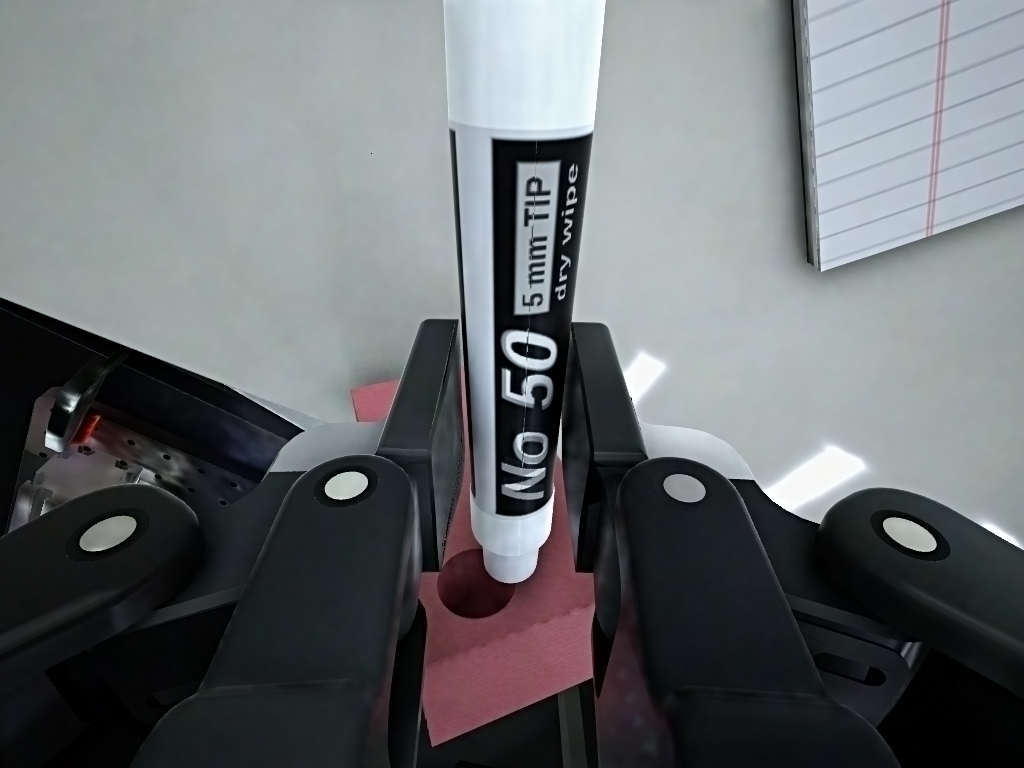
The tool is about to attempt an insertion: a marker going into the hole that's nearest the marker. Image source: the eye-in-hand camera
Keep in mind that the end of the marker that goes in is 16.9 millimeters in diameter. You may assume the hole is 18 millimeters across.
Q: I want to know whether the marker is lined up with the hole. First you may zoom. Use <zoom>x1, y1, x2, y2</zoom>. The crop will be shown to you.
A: <zoom>390, 360, 730, 700</zoom>
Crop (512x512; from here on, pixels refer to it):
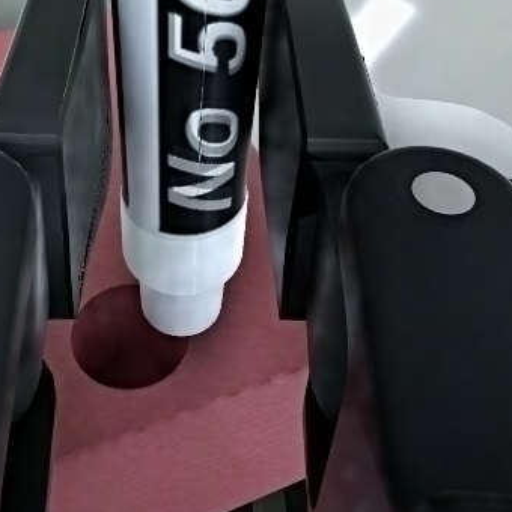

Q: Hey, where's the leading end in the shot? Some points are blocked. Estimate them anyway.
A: (181, 300)

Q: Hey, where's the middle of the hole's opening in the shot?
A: (130, 333)

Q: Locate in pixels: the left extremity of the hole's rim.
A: (70, 335)

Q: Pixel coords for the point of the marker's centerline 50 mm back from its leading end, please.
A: (188, 25)

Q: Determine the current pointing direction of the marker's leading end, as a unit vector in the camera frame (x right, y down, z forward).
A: [-0.02, 0.82, 0.57]

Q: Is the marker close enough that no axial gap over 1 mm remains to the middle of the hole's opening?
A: no

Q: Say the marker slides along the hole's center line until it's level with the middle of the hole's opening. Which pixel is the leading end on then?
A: (181, 322)

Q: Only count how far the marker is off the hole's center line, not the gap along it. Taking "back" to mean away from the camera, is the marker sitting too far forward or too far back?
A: too far back

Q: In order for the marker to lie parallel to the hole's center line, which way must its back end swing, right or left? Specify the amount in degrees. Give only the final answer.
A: left, 1°
